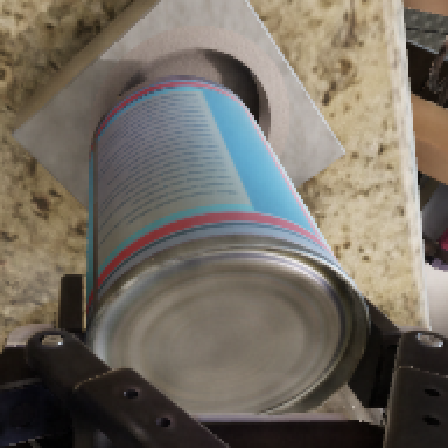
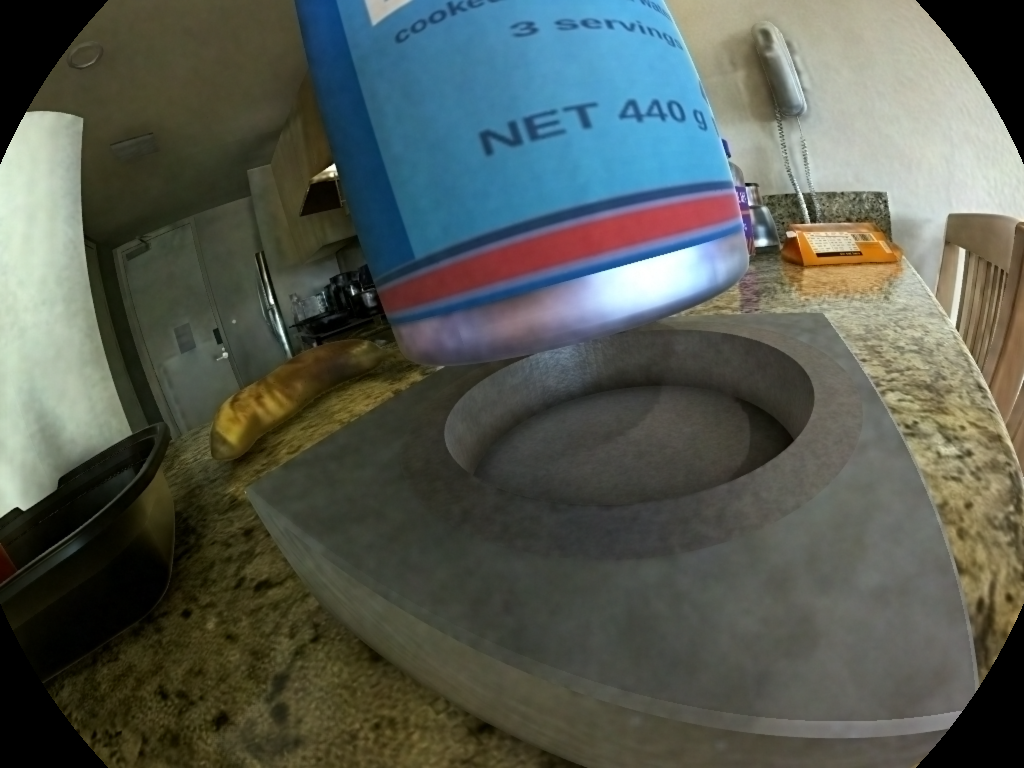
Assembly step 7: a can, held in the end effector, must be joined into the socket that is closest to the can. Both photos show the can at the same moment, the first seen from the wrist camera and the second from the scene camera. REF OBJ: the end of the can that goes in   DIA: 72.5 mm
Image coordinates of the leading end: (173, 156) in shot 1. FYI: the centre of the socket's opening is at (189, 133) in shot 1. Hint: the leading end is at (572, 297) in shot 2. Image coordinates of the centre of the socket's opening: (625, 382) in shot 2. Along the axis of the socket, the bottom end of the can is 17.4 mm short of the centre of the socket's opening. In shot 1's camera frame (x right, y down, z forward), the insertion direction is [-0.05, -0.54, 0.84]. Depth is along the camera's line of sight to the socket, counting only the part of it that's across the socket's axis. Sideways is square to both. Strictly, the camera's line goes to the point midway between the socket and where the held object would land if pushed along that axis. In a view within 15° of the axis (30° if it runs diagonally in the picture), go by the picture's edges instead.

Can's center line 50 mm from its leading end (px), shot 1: (189, 222)
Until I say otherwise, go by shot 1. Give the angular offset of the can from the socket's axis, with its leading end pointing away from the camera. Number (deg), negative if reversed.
-3
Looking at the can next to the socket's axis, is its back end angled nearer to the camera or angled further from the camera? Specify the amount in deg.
Further, 3 degrees
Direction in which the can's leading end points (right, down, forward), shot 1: [-0.03, -0.60, 0.80]
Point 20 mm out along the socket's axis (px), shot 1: (197, 150)
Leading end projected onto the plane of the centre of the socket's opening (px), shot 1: (167, 141)
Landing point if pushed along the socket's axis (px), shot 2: (587, 375)
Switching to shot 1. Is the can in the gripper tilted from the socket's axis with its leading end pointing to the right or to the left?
Right
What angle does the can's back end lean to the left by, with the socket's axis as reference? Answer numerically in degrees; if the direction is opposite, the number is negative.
3
